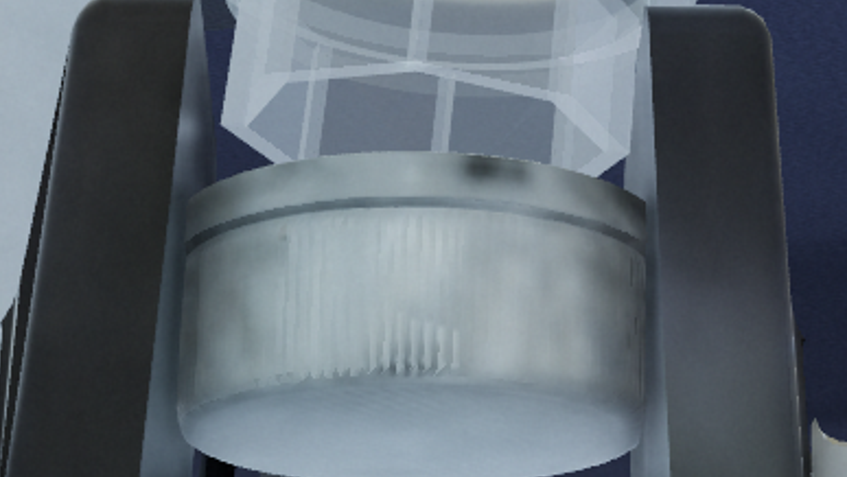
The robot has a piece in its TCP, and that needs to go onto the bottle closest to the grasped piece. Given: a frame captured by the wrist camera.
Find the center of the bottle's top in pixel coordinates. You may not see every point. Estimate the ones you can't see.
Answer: [425, 138]

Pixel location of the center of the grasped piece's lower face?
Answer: [421, 231]

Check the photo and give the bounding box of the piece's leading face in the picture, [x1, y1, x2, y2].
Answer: [175, 149, 664, 300]

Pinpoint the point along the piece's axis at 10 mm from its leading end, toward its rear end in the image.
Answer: [416, 400]

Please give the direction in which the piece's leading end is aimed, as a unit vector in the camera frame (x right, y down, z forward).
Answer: [-0.02, -0.90, 0.44]

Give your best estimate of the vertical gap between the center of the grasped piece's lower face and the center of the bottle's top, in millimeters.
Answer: 4

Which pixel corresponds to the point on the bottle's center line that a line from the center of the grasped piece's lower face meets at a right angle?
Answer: [418, 201]

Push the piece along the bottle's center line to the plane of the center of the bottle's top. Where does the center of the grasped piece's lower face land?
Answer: [428, 171]

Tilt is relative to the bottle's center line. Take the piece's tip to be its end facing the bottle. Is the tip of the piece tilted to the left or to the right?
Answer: The tip is tilted to the left.

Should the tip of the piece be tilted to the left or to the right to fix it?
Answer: The tip should be tilted to the right.

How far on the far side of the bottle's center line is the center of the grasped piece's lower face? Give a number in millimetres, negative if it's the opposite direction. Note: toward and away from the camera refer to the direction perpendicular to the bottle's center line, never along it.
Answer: +5

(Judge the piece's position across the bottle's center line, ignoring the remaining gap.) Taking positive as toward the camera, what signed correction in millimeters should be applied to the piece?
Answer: +5 mm
